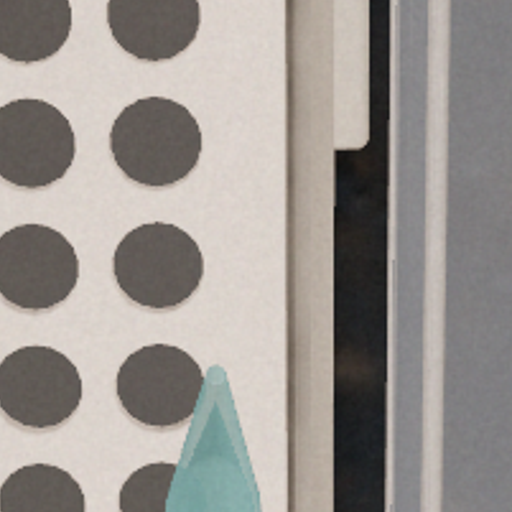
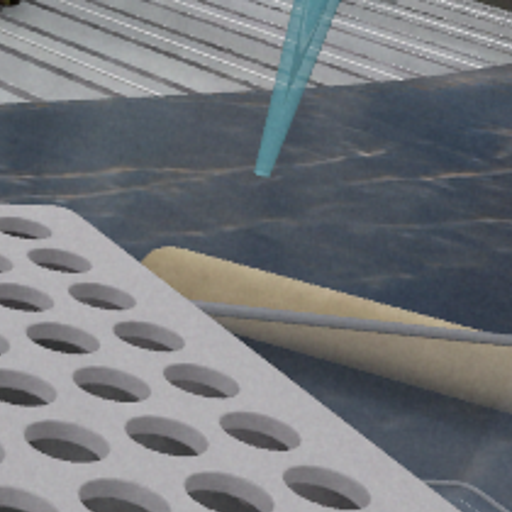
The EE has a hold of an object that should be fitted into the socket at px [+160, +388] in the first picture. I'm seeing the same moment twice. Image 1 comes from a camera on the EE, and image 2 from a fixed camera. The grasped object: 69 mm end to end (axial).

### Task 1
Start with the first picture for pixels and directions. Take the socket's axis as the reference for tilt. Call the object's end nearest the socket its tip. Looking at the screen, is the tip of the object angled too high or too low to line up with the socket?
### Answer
Too high
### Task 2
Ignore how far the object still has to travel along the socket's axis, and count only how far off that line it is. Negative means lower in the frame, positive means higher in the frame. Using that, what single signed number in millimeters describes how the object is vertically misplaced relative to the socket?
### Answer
+6.1 mm
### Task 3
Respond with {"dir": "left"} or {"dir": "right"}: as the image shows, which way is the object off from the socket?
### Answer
{"dir": "right"}
